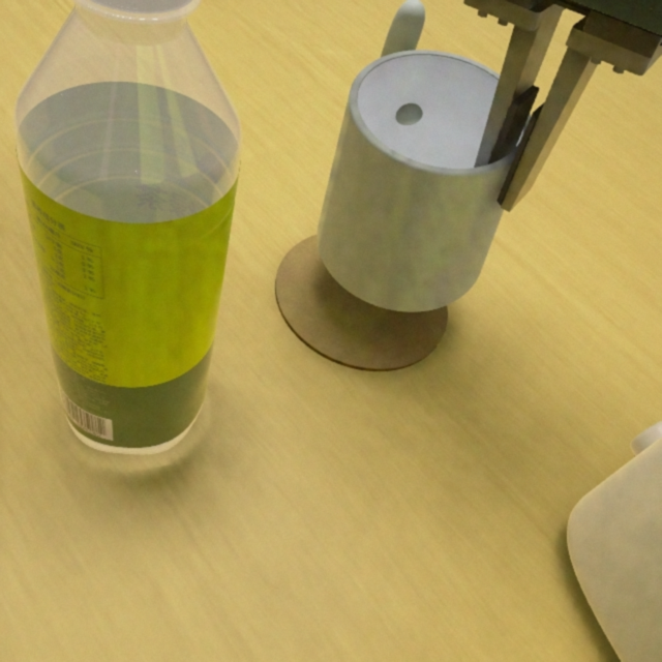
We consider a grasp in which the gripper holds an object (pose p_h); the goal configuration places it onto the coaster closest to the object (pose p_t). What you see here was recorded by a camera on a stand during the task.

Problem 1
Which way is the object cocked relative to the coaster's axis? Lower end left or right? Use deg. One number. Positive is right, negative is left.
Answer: +5
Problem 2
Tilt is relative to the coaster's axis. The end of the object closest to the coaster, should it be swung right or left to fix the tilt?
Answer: It should be swung left.
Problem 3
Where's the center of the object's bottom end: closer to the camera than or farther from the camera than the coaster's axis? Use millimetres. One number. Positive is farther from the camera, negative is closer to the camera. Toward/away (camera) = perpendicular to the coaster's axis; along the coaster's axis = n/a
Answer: +7.6
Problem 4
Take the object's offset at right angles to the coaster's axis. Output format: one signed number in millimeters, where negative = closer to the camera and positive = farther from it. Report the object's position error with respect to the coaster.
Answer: 7.6
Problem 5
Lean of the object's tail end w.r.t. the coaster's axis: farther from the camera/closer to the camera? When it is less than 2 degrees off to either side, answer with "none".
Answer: closer
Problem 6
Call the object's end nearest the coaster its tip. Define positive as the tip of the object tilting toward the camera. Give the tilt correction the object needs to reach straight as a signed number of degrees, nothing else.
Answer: 7
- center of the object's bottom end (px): x=400, y=243
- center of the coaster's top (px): x=363, y=294
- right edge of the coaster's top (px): x=446, y=329
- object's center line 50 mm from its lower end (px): x=420, y=175
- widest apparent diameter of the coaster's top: 177 px
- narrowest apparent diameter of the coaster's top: 131 px
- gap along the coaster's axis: 38.7 mm
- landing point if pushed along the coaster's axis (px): x=379, y=290
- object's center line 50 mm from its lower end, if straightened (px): x=432, y=170
